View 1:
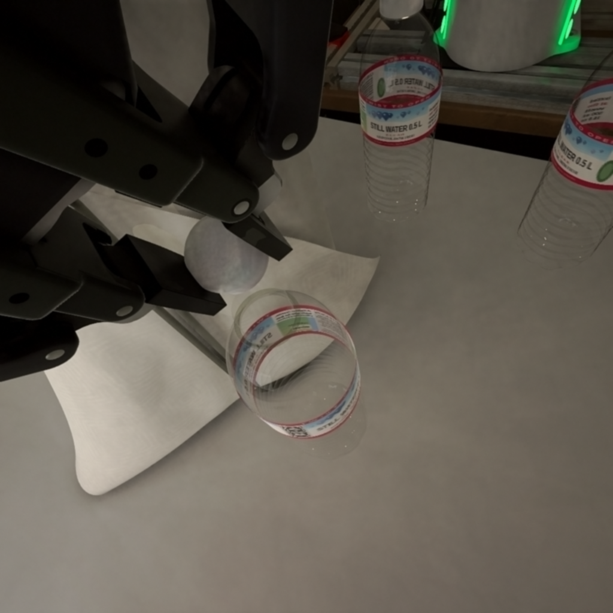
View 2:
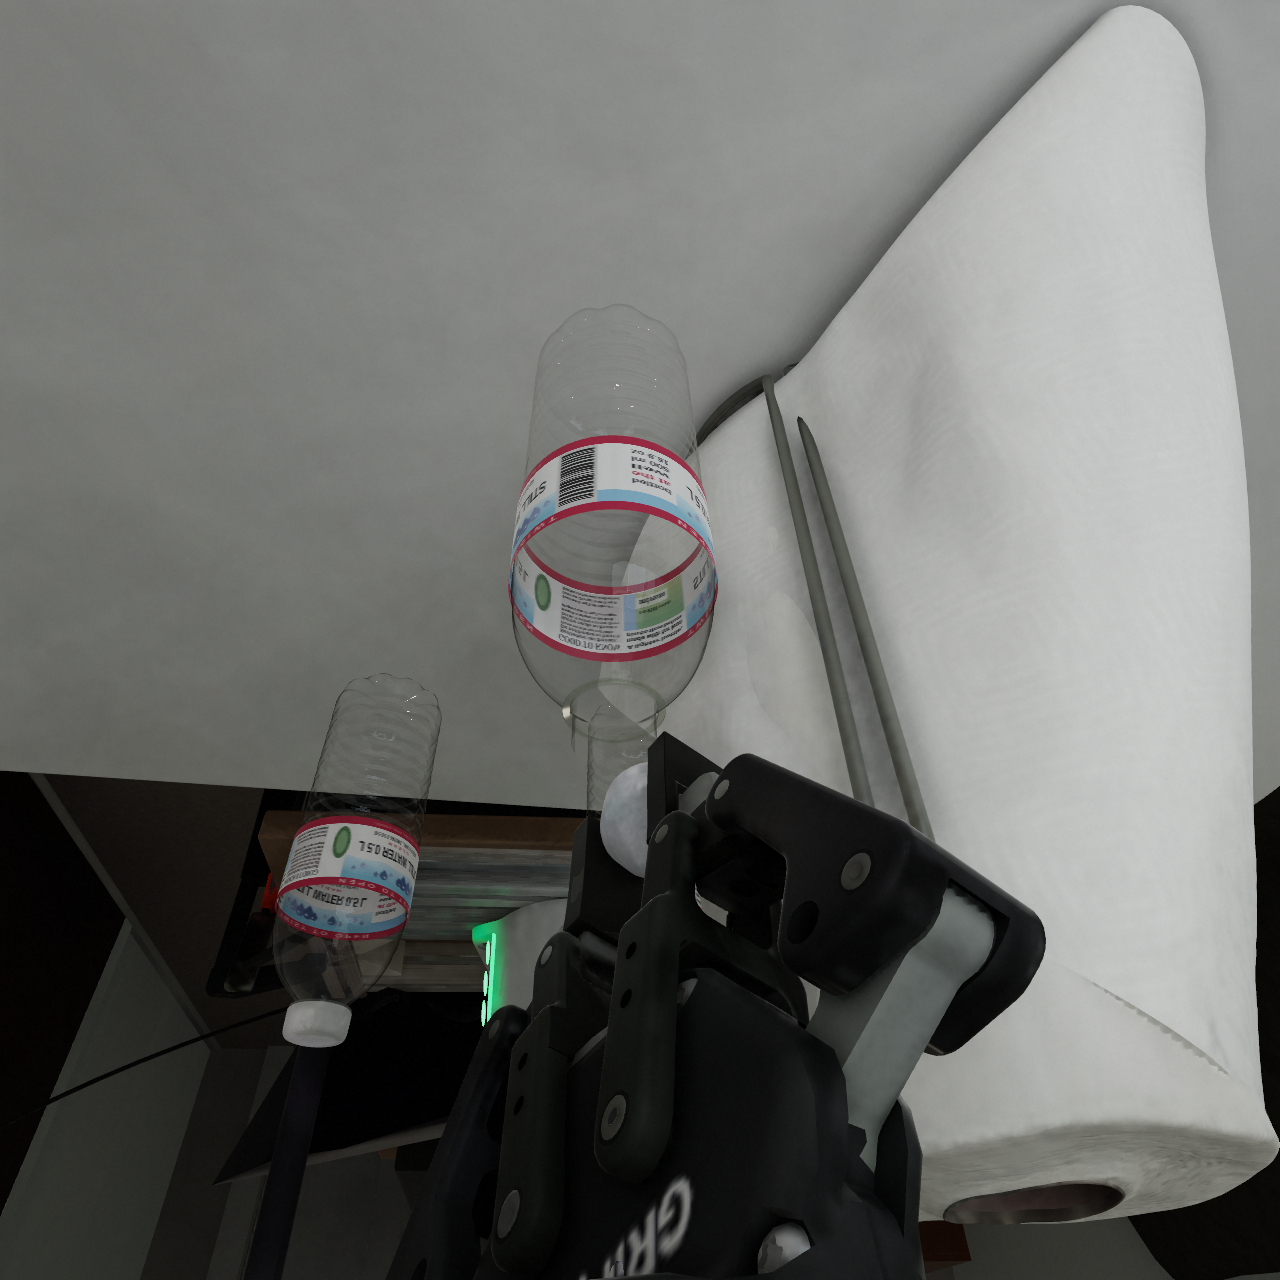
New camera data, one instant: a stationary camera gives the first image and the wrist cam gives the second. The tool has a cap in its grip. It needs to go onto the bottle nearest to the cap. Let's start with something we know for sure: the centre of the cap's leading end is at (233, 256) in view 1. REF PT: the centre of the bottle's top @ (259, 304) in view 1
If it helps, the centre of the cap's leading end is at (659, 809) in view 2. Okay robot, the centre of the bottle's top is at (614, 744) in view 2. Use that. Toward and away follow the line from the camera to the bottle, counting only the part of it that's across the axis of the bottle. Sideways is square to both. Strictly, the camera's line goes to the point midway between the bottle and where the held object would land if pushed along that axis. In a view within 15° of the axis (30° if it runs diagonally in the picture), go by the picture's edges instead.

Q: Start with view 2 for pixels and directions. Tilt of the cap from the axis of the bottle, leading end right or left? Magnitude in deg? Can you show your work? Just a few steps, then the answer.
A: Leading end at (659, 809)
10 mm back along its center line: (655, 830)
If it were straight, that would be at (660, 845)
The difference has a component of 4.8 px left
At about 4.04 px/mm, that's 4.8 / 4.04 = 1.2 mm
Its back end leans asin(1.2 / 10) = 7° that way, so its leading end points right
Final answer: right, 7°

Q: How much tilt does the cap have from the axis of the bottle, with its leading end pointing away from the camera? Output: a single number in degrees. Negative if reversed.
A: +29

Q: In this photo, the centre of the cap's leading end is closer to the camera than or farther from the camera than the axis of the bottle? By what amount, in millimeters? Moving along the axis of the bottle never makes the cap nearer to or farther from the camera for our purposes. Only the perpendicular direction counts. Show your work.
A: View 2: leading end at (659, 809), bottle at (614, 744)
View 1: leading end at (233, 256), bottle at (259, 304)
Let g be the gap along the axis, d the offset away from view 2's camera, and s the offset to the right in view 2
s ≈ 11.1 mm
In view 2 it looks 16.9 mm out along the axis: 0.81 g + 0.58 d - 0.02 s = 16.9
In view 1 it looks 0.9 mm across the axis (right is positive): 0.78 d - 0.63 s = 0.9
Solving: g = 13.9 mm, d = 10.1 mm
Final answer: farther, 10.1 mm

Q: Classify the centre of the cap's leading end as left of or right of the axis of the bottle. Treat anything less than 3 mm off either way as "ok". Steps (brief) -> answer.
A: Leading end at (659, 809), bottle at (614, 744)
Gap along the axis ≈ 13.8 mm
Pushed straight on, it lands at (656, 765)
Its miss has a component of 41.8 px right
Scale that way ≈ 3.78 px/mm
Offset = 41.8 / 3.78 = 11.1 mm
Final answer: right

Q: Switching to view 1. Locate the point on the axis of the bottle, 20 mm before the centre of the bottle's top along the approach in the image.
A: (241, 274)

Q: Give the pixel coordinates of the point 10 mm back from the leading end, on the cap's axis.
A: (220, 252)

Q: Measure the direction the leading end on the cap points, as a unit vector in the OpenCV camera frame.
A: [0.23, 0.00, 0.97]

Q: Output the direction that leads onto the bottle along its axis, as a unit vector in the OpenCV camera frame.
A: [0.19, 0.49, 0.85]

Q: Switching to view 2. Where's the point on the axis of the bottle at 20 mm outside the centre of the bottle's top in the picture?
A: (614, 811)

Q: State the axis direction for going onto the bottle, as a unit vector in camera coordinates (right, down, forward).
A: [-0.03, -0.73, 0.68]

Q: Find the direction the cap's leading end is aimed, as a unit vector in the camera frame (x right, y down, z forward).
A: [0.10, -0.32, 0.94]

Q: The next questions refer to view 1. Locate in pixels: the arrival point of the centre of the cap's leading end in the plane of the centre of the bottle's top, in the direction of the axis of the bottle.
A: (245, 277)
